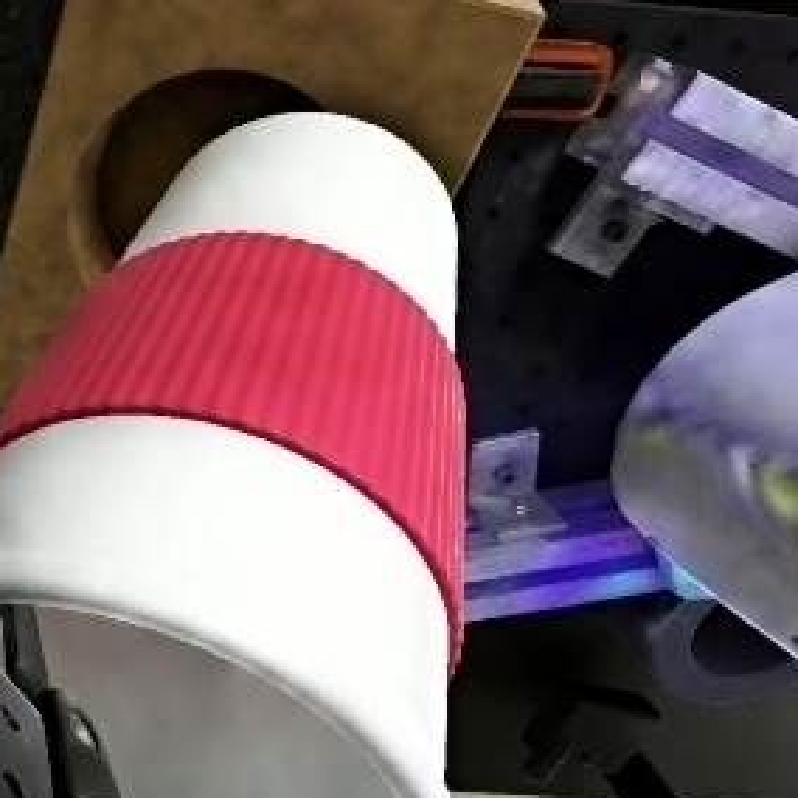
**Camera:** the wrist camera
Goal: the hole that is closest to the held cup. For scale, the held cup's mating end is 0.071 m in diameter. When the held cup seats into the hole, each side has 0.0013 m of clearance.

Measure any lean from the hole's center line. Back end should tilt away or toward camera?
toward

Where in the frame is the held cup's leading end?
(299, 244)

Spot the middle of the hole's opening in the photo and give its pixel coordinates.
(209, 222)

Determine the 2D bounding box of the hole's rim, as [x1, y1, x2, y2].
[68, 69, 367, 357]

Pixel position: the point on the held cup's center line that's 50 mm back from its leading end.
(258, 365)

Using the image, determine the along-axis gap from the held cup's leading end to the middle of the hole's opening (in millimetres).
7.7 mm

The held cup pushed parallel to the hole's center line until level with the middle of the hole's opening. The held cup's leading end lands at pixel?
(303, 234)
